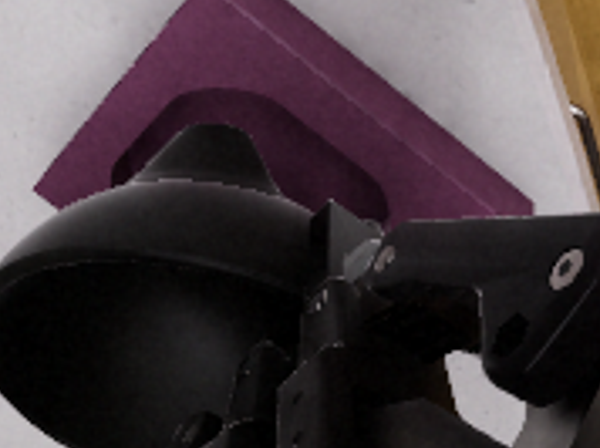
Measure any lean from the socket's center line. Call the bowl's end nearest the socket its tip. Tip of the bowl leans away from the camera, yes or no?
No

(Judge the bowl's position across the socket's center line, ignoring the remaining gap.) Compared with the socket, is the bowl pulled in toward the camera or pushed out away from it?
Pulled in

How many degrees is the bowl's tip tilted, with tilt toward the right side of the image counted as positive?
-6°
